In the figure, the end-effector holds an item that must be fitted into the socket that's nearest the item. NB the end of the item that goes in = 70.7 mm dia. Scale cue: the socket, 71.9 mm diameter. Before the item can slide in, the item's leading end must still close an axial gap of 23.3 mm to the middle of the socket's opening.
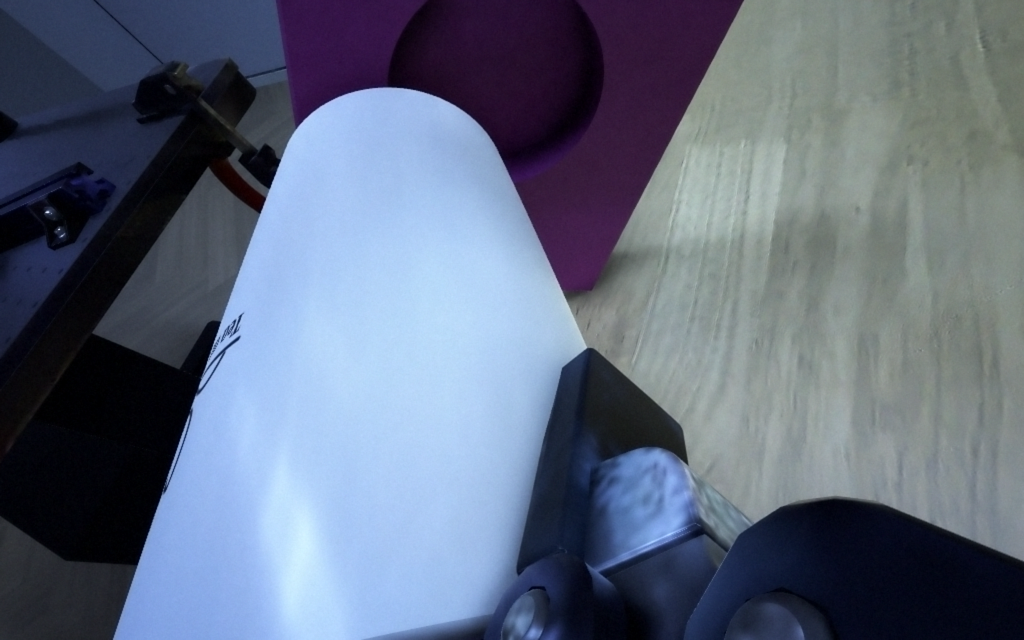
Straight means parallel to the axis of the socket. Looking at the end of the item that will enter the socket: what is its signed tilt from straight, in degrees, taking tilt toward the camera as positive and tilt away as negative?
-2.9°

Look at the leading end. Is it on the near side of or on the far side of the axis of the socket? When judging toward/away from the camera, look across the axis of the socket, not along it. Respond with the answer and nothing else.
far side
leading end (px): (400, 190)
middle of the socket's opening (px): (498, 98)
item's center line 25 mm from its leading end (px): (402, 242)
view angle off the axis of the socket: 30.6°
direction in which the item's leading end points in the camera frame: [-0.17, -0.77, 0.61]
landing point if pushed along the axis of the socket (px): (397, 147)
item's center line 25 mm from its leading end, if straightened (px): (404, 245)
